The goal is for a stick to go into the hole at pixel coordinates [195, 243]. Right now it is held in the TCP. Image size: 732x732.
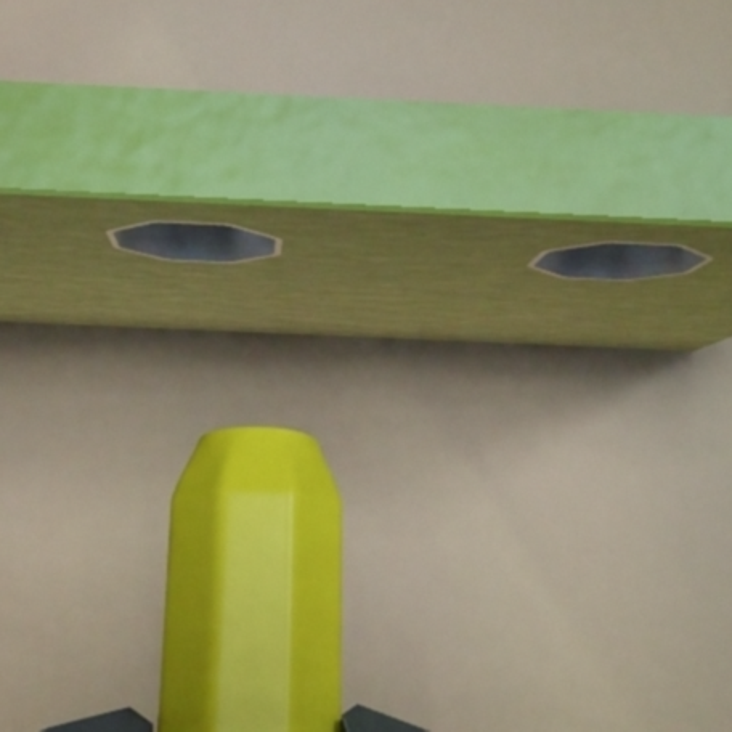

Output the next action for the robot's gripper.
Swing the stick's rear end 10° away from the camera, pivoting on its leading end. Move the stick 8.6 mm left and 31.1 mm away from the camera. Then guide it straight in.
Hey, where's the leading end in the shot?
(258, 439)
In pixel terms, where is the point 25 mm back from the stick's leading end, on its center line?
(250, 690)
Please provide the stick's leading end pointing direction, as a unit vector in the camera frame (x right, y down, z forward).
[0.02, -0.93, 0.37]
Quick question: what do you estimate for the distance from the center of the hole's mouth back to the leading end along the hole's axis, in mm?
28.1 mm
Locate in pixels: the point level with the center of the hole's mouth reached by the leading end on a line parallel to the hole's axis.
(270, 182)
